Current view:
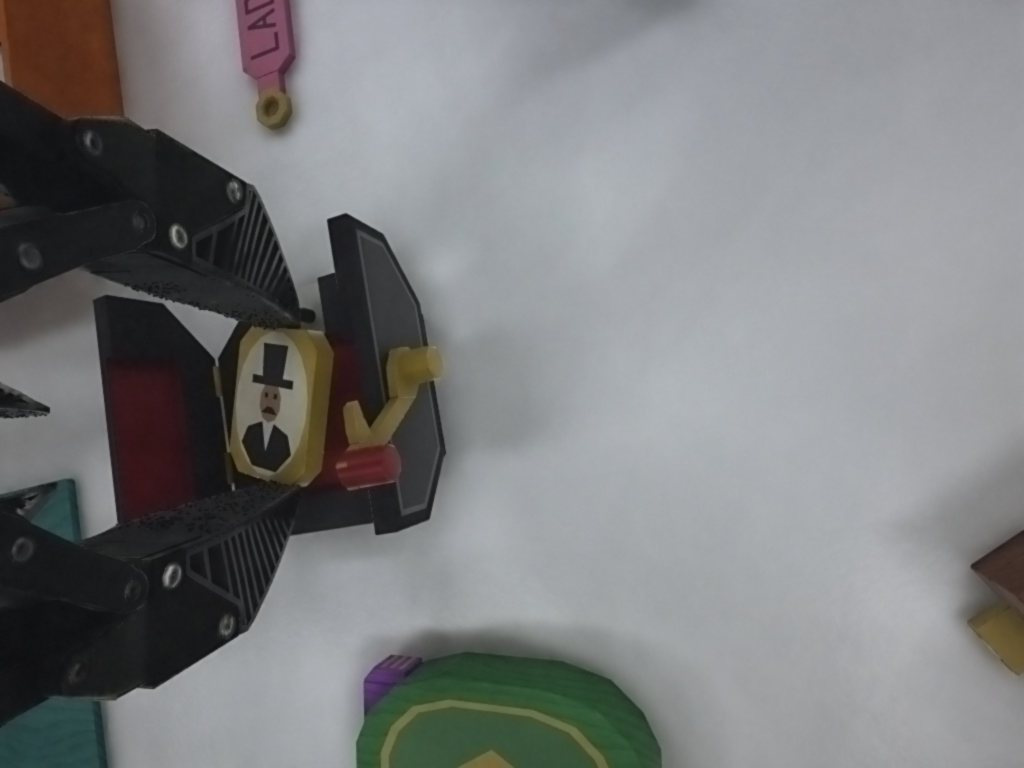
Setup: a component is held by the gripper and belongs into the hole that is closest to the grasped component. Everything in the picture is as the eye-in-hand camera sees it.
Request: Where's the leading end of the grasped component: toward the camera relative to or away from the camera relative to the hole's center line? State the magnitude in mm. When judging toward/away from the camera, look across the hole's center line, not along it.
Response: 2.5 mm away
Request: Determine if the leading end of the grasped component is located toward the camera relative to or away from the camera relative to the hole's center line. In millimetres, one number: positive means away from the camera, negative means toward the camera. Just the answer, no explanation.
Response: 2.5
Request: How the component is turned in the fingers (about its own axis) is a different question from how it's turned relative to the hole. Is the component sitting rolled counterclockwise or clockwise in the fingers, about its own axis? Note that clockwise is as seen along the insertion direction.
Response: Clockwise
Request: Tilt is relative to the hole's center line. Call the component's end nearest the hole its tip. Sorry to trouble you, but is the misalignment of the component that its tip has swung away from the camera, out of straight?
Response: No
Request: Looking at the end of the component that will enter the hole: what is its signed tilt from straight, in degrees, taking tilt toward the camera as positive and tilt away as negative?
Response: 14°
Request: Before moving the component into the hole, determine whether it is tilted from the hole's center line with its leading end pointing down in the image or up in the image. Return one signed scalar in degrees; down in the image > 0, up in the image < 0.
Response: 0
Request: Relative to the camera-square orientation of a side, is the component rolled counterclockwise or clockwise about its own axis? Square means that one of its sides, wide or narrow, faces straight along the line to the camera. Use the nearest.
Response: Clockwise
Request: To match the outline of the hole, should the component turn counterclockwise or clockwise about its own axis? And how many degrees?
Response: 19° counterclockwise
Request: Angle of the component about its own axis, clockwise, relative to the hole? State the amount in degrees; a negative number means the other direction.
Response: 19
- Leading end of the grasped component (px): (289, 403)
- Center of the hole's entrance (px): (316, 415)
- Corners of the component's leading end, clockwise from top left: (260, 325), (337, 333), (320, 490), (245, 466)
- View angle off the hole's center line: 36°
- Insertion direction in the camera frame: [0.32, 0.04, 0.94]
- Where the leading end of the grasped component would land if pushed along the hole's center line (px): (309, 404)
